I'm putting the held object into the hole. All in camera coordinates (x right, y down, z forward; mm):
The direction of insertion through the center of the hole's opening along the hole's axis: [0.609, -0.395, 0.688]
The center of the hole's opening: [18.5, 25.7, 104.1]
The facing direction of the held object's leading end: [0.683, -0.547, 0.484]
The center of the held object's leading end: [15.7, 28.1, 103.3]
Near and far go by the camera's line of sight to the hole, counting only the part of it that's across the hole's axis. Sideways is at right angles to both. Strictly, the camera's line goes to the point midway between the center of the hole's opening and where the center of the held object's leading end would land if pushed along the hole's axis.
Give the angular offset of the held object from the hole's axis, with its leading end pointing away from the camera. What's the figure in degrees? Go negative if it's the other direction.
-15

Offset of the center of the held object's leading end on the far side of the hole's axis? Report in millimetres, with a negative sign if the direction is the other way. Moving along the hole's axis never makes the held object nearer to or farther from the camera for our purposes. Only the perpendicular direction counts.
1.9

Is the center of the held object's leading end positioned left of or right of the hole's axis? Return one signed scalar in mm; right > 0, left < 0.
-0.3

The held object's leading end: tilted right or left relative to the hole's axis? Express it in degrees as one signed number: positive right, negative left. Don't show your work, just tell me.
1
